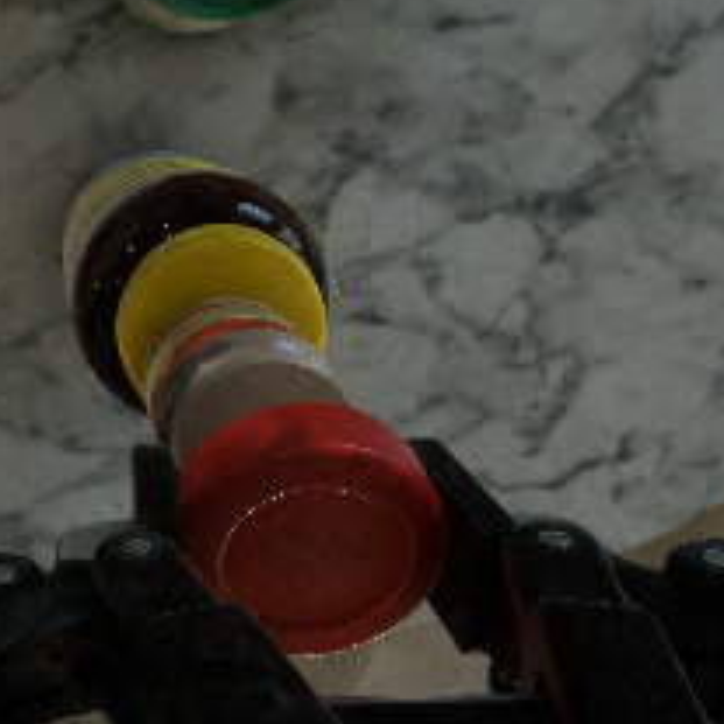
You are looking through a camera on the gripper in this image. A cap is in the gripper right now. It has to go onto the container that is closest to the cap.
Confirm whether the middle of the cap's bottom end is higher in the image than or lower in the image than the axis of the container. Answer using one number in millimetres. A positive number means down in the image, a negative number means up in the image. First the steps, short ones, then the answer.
Leading end at (295, 510), container at (267, 449)
Gap along the axis ≈ 40.0 mm
Pushed straight on, it lands at (245, 429)
Its miss has a component of 19.7 px up in the image
Scale that way ≈ 4.36 px/mm
Offset = 19.7 / 4.36 = 4.5 mm
Answer: -4.5

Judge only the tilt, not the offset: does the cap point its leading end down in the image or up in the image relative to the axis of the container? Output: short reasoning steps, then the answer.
Leading end at (295, 510)
10 mm back along its center line: (306, 548)
If it were straight, that would be at (311, 536)
The difference has a component of 12.3 px down in the image
At about 5.58 px/mm, that's 12.3 / 5.58 = 2.2 mm
Its rear end leans asin(2.2 / 10) = 13° that way, so its leading end points up in the image
Answer: Up

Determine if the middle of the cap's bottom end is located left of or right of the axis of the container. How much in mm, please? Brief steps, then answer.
Leading end at (295, 510), container at (267, 449)
Gap along the axis ≈ 40.0 mm
Pushed straight on, it lands at (245, 429)
Its miss has a component of 23.7 px left
Scale that way ≈ 4.6 px/mm
Offset = 23.7 / 4.6 = 5.2 mm
Answer: Left, 5.2 mm

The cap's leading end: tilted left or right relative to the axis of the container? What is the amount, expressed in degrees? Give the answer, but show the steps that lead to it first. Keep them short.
Leading end at (295, 510)
10 mm back along its center line: (306, 548)
If it were straight, that would be at (311, 536)
The difference has a component of 4.2 px left
At about 6.09 px/mm, that's 4.2 / 6.09 = 0.7 mm
Its rear end leans asin(0.7 / 10) = 4° that way, so its leading end points right
Answer: Right, 4°

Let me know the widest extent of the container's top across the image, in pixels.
186 px

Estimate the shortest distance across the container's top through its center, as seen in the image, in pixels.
166 px

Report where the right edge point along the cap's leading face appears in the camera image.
(423, 512)

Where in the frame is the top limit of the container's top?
(273, 360)

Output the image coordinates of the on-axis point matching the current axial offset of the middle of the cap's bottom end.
(322, 533)
